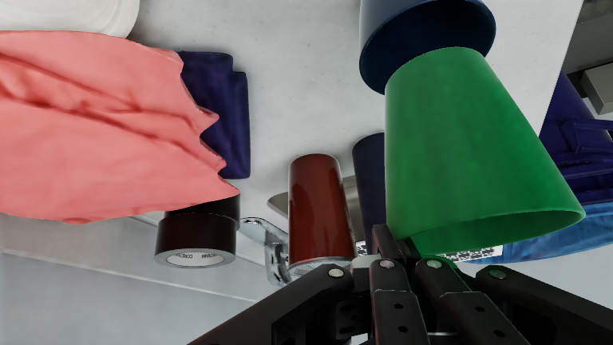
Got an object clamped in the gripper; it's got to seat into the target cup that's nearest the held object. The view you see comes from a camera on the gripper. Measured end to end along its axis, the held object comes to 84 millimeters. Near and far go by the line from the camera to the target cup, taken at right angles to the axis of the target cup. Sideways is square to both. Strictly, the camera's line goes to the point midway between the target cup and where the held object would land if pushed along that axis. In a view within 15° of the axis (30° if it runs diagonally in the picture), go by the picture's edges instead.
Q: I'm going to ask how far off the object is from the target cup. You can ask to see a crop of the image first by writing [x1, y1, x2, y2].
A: [273, 0, 613, 340]
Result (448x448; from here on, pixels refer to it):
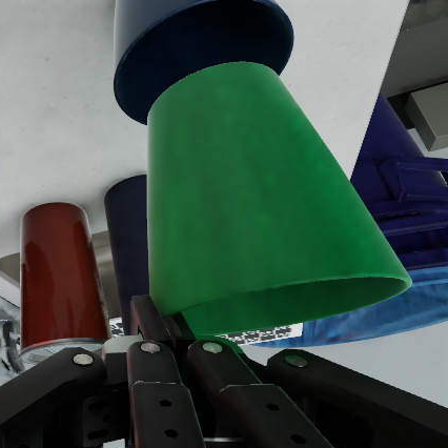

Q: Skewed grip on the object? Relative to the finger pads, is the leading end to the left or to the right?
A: Left

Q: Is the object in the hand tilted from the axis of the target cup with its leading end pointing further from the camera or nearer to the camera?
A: Nearer

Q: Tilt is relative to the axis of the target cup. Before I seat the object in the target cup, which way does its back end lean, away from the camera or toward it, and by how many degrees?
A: Away from the camera, by 5.0 degrees.

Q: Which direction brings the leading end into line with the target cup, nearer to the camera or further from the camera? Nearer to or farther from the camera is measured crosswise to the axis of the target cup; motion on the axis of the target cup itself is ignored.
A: Further

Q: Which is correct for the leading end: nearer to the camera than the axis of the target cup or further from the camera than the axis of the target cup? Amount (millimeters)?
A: 16.2 mm nearer
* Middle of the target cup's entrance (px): (200, 73)
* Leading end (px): (211, 107)
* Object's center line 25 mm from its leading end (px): (226, 160)
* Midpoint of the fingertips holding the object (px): (150, 319)
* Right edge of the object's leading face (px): (280, 82)
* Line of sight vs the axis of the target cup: 48.6°
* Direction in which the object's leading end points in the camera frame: [-0.10, -0.92, 0.39]
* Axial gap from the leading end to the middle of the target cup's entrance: 33.1 mm
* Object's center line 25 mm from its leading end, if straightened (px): (227, 157)
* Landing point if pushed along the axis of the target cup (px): (192, 48)
